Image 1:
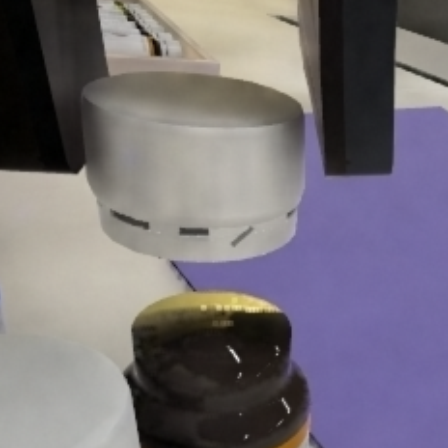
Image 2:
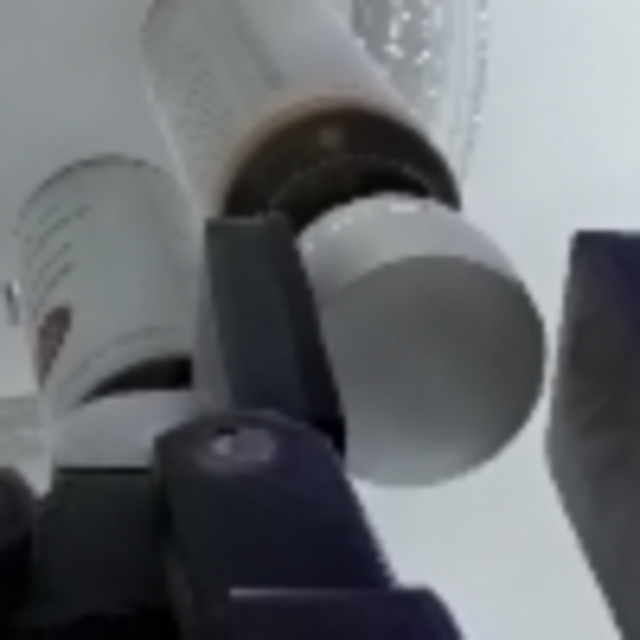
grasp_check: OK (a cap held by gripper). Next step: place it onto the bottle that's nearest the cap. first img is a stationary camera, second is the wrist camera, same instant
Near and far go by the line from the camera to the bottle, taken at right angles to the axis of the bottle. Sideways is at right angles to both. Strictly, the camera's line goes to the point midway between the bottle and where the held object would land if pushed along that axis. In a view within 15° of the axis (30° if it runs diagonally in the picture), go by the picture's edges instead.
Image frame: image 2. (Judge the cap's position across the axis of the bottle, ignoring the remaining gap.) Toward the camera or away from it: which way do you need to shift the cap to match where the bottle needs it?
Away
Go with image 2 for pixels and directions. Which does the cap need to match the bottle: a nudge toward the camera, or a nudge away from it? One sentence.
It needs a nudge away from the camera.
